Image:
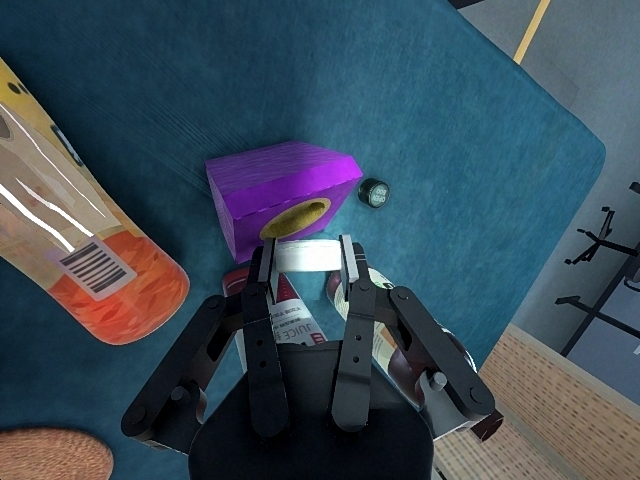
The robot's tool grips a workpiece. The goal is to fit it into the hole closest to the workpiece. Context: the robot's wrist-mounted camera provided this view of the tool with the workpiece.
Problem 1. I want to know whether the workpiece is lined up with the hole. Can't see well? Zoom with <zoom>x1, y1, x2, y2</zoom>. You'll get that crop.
<zoom>260, 170, 370, 280</zoom>
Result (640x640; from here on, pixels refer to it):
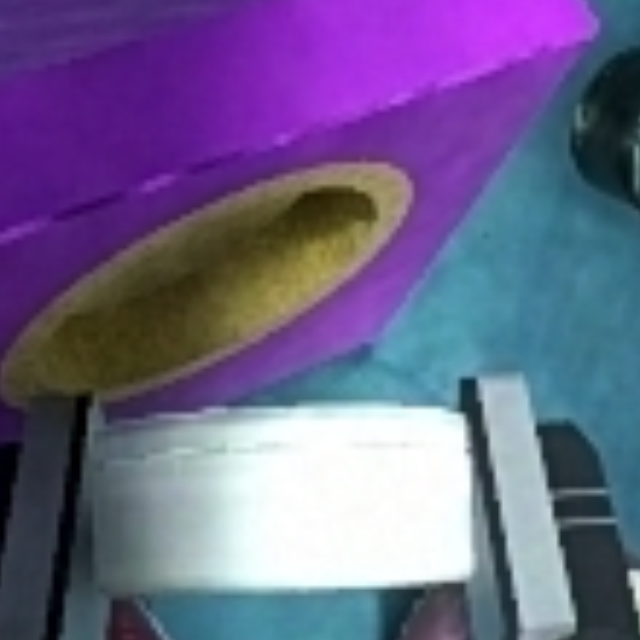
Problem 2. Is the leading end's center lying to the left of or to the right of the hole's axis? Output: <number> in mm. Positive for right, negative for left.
0
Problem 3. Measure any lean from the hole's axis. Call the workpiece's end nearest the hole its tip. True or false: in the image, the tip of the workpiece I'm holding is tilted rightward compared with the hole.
True
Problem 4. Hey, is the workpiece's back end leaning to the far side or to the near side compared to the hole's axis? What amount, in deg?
far side, 6 deg
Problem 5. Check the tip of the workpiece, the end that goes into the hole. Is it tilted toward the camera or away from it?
Toward the camera
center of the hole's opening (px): [210, 295]
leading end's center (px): [280, 426]
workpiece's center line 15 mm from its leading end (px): [285, 565]
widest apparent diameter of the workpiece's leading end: 375 px
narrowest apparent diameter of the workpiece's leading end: 36 px
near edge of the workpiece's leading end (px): [259, 407]
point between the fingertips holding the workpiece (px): [283, 476]
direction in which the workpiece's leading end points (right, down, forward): [-0.05, -0.99, 0.11]
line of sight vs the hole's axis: 72 deg
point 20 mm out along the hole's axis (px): [294, 452]
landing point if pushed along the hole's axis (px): [210, 296]
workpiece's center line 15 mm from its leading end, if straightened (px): [344, 548]
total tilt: 26 deg
